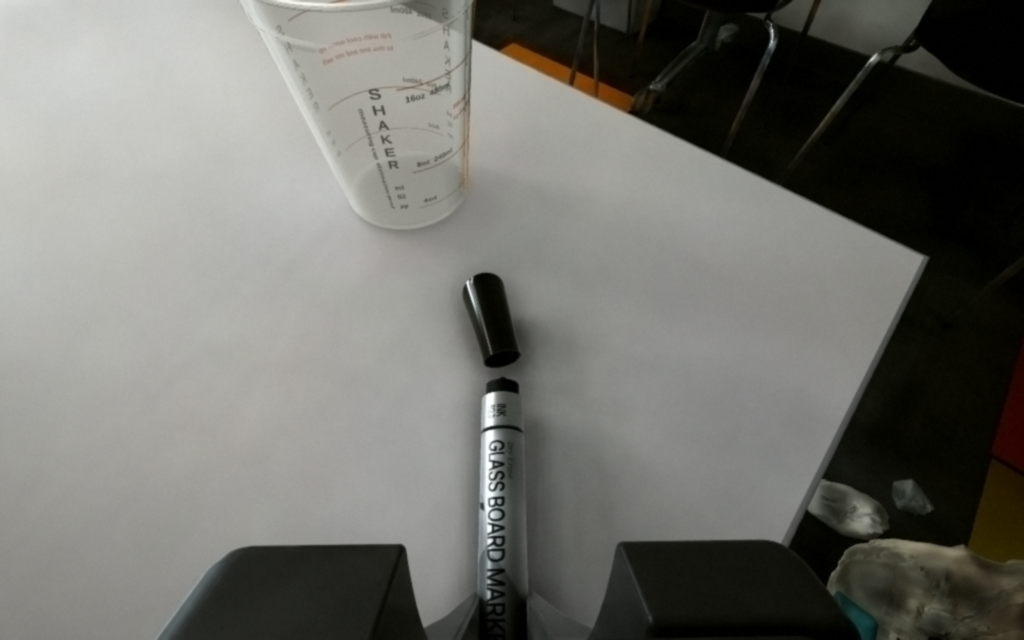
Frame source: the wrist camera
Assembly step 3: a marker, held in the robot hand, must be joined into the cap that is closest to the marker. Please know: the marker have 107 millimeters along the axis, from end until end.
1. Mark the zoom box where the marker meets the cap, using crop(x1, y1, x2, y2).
crop(370, 270, 570, 470)
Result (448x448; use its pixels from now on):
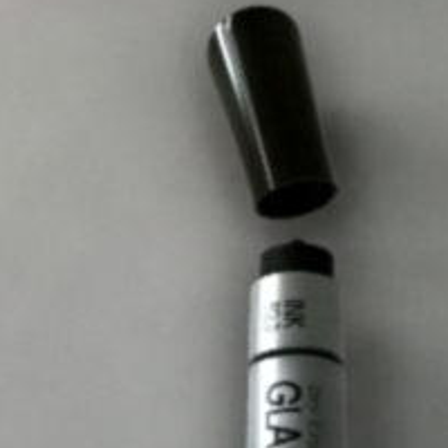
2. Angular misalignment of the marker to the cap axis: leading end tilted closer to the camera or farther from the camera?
farther
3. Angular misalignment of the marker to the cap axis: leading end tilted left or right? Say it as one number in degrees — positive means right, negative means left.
13
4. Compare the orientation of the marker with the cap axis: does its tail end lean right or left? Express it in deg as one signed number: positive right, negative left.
-13
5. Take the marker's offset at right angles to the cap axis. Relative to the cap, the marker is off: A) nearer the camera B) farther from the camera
A
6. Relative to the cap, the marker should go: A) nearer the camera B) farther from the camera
B
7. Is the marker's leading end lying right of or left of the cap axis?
left
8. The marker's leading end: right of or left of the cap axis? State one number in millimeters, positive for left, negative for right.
1.9
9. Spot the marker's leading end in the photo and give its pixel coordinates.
[296, 239]
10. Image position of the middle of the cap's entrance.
[296, 199]
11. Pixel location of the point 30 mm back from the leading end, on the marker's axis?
[296, 405]
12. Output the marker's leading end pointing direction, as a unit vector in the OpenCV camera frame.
[-0.01, -0.84, 0.54]
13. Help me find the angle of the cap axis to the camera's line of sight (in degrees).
65°
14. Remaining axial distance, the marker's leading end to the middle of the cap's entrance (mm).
9.2 mm
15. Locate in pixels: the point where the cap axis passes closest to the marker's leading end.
[308, 242]
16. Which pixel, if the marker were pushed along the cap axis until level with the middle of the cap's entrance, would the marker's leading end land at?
[284, 195]
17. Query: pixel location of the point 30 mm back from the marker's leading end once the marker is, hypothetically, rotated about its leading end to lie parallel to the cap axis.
[339, 401]
